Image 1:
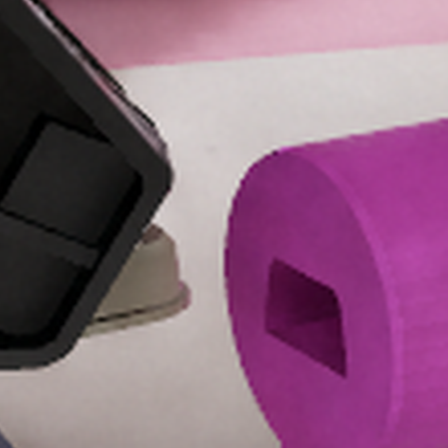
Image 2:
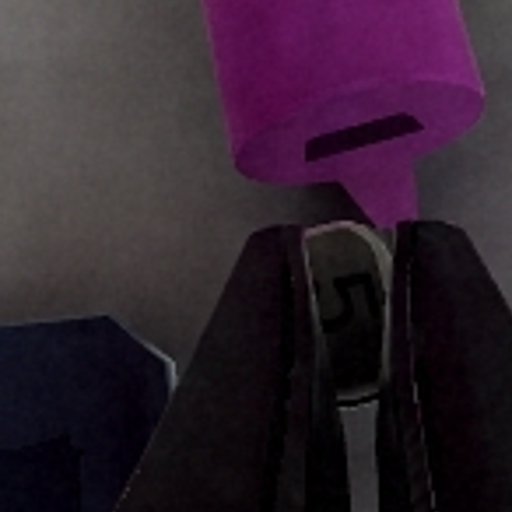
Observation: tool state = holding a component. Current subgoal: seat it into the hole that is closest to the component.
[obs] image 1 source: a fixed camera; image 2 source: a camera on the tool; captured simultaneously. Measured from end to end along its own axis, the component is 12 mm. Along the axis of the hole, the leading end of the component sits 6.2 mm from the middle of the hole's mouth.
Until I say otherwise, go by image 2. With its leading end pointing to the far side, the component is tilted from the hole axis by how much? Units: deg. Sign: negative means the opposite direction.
-2

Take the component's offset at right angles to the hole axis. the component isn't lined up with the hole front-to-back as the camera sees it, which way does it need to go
back, away from the camera

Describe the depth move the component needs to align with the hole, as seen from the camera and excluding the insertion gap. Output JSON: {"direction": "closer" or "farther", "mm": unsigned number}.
{"direction": "farther", "mm": 3}

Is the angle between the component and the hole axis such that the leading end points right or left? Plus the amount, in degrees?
0 degrees

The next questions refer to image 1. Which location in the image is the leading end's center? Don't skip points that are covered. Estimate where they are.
(174, 253)

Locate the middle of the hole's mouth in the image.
(304, 314)

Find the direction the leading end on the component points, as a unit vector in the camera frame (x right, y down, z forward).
[0.94, -0.19, 0.28]

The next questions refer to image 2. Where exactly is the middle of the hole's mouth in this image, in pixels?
(361, 135)

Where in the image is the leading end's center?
(324, 220)

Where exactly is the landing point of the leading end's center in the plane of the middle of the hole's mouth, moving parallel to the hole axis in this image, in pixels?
(304, 133)

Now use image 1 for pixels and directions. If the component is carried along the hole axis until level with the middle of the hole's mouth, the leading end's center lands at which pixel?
(270, 235)

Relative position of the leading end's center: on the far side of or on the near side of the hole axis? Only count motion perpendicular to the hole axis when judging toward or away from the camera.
Far side

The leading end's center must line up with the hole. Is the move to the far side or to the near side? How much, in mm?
Near side, 2 mm
